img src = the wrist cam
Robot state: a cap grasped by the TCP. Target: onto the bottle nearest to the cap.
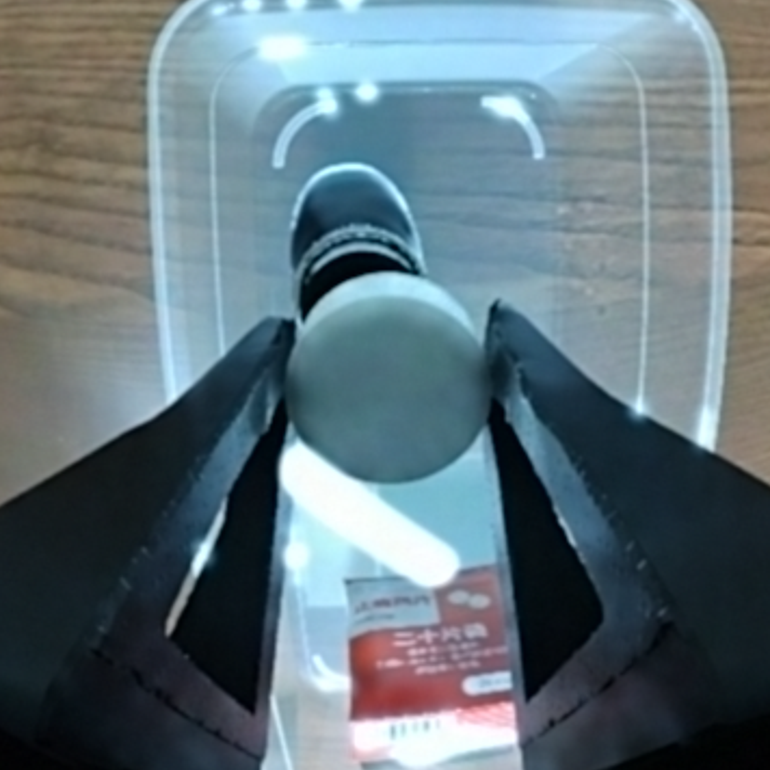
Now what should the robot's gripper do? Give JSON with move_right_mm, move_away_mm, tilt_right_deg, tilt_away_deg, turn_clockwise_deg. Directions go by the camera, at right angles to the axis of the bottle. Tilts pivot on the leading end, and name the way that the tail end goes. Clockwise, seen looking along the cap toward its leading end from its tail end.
{"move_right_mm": -2.7, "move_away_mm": -3.5, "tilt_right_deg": 4, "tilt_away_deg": 2, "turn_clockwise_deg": 0}
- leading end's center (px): [388, 362]
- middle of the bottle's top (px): [363, 312]
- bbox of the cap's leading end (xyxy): [296, 272, 480, 443]
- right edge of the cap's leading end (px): [479, 345]
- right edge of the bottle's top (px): [426, 300]
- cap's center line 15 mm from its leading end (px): [388, 397]
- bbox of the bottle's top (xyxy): [299, 250, 426, 371]
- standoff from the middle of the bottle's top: 20.6 mm
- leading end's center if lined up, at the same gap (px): [367, 345]
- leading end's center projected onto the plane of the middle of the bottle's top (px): [380, 327]
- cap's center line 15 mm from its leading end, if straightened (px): [396, 398]
